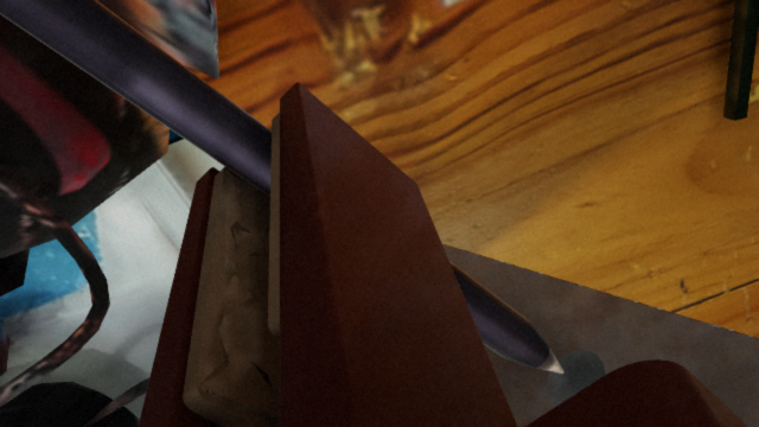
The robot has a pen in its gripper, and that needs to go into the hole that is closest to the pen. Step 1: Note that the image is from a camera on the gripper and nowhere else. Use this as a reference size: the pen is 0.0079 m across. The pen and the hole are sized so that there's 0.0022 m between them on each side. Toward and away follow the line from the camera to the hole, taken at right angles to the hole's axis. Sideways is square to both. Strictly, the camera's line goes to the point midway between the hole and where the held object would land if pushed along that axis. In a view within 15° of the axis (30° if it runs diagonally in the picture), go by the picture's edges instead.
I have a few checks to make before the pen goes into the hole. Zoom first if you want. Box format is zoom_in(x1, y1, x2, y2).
zoom_in(430, 227, 630, 427)
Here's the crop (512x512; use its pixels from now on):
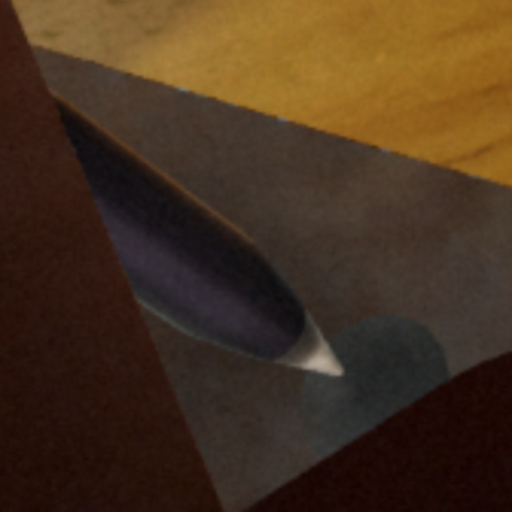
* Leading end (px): [338, 370]
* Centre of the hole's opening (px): [372, 391]
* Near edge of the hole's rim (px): [428, 436]
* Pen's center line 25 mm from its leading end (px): [139, 229]
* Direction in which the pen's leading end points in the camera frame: [0.68, 0.50, 0.54]
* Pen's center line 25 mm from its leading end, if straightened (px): [134, 208]
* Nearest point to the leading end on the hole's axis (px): [356, 379]
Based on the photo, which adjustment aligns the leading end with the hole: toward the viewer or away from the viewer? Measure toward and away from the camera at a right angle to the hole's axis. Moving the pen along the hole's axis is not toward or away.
Toward
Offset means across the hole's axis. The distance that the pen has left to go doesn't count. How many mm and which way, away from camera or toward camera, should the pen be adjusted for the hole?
2 mm toward the camera.
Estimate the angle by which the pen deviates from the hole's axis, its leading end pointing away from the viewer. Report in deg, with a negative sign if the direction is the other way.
+4
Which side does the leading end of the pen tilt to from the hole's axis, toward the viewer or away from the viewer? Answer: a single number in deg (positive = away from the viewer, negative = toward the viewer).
+4
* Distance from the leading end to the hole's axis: 2 mm
